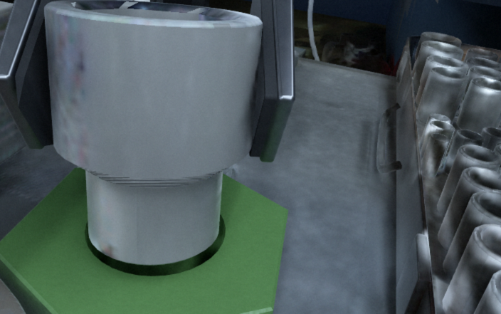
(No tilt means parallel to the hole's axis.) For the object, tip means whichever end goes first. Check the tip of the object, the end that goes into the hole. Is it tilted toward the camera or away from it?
Toward the camera
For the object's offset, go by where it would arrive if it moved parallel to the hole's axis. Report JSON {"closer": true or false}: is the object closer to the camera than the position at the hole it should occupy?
{"closer": true}
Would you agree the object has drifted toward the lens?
Yes
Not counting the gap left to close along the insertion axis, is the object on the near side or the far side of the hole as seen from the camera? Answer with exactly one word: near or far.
near
